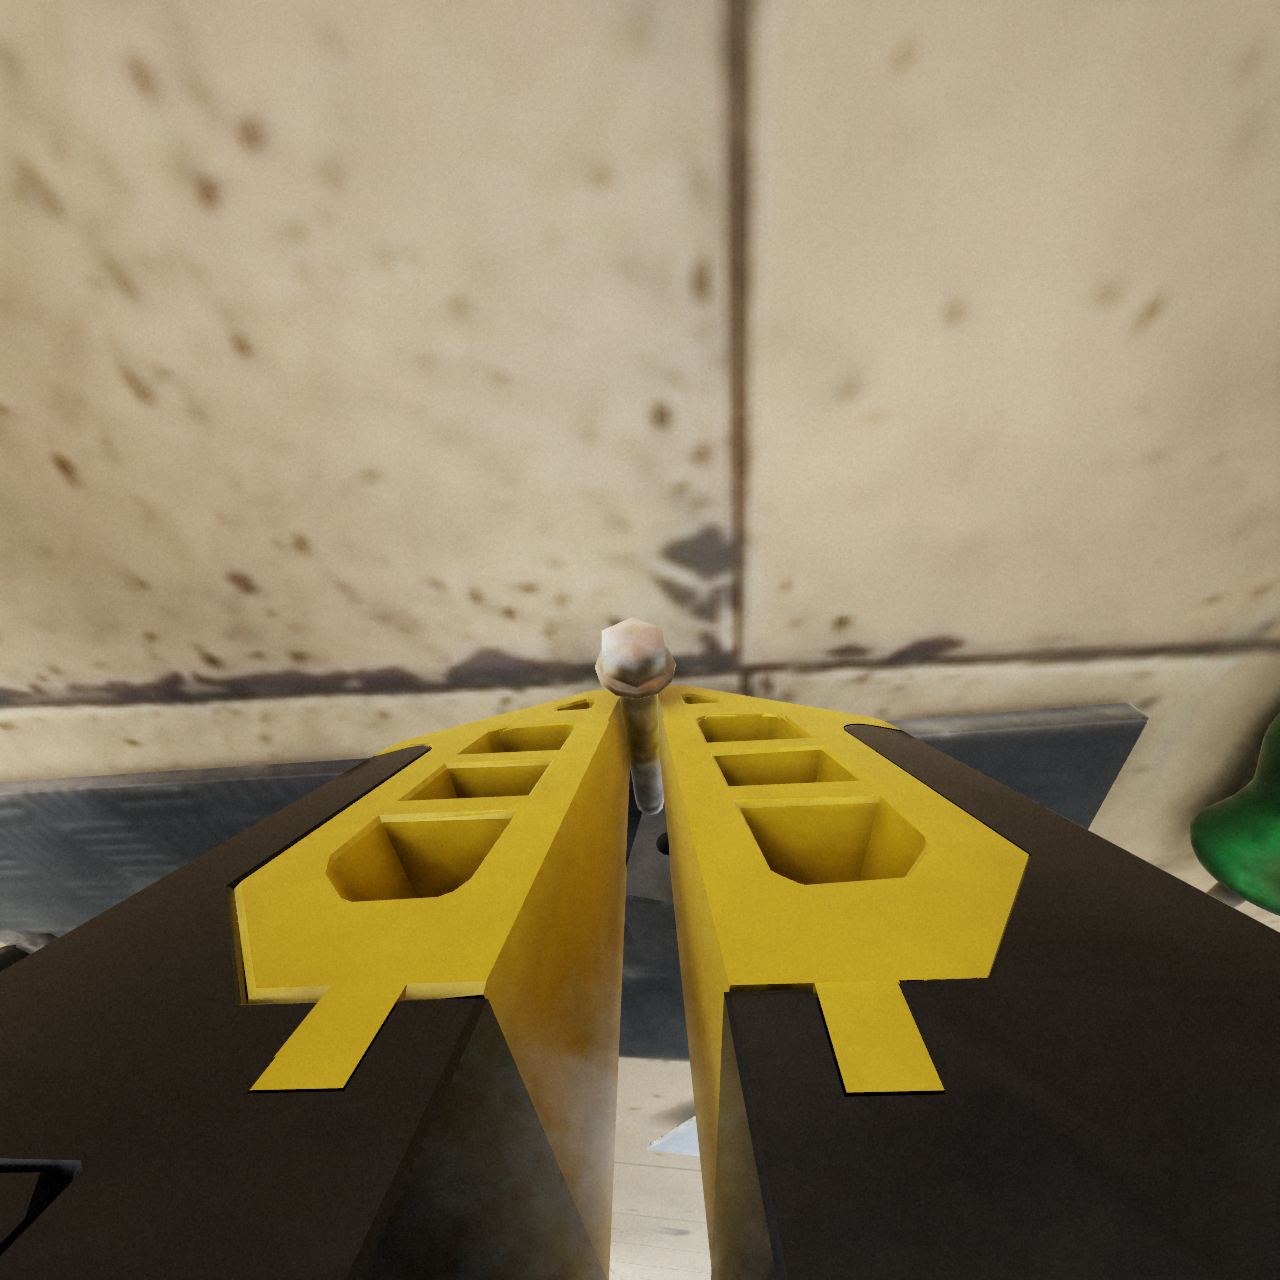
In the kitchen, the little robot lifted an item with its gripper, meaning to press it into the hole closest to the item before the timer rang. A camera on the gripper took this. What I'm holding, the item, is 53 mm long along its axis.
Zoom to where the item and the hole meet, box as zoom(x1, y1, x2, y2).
zoom(490, 660, 740, 910)
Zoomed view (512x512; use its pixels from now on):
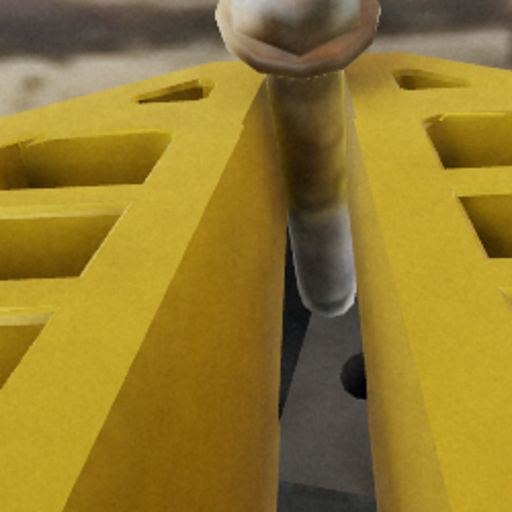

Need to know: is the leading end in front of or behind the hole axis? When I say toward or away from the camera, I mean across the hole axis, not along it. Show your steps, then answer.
Leading end at (327, 290), hole at (367, 375)
Gap along the axis ≈ 19.6 mm
Pushed straight in, it lands at (352, 398)
Its miss has a component of 18.8 px toward the viewer
Scale that way ≈ 7.56 px/mm
Offset = 18.8 / 7.56 = 2.5 mm
Answer: in front

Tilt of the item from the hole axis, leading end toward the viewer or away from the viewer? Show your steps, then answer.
Leading end at (327, 290)
30 mm back along its center line: (311, 142)
If it were straight, that would be at (276, 76)
The difference has a component of 61.7 px toward the viewer
At about 7.37 px/mm, that's 61.7 / 7.37 = 8.4 mm
Its back end leans asin(8.4 / 30) = 16° that way, so its leading end points away from the viewer
Answer: away

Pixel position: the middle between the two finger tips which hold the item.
(312, 114)

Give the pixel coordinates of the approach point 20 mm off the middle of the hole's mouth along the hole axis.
(343, 265)

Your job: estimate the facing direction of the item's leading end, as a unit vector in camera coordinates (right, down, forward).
[0.06, 0.68, 0.73]

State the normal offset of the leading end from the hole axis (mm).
3.4
